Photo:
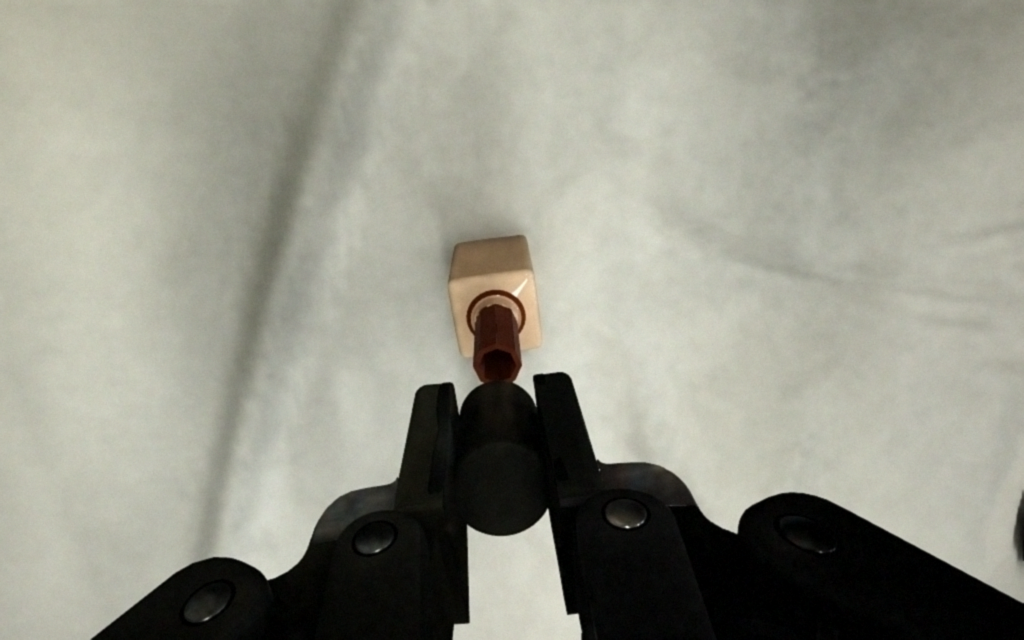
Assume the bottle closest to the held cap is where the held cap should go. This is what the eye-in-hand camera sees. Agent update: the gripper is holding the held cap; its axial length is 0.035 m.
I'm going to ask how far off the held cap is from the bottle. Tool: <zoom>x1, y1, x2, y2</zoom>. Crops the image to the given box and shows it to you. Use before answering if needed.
<zoom>310, 260, 680, 630</zoom>
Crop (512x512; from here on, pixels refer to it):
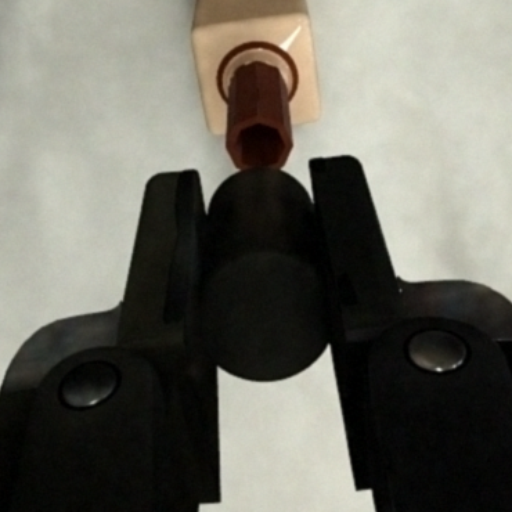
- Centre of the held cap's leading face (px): (261, 218)
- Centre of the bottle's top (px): (259, 146)
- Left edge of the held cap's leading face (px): (206, 220)
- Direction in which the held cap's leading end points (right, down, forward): [-0.03, -0.18, 0.98]
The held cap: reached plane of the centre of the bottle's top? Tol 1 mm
No
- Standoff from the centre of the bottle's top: 2.91 cm
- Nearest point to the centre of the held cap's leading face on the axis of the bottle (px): (261, 231)
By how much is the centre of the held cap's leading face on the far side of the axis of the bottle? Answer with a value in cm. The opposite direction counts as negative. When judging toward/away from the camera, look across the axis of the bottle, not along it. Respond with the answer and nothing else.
-0.24
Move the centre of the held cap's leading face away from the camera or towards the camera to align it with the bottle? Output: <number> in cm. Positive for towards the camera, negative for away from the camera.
-0.24
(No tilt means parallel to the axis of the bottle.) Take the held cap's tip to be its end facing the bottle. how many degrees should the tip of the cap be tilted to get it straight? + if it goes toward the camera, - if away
+13°
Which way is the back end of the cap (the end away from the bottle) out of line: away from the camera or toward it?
Toward it
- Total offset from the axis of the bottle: 0.24 cm
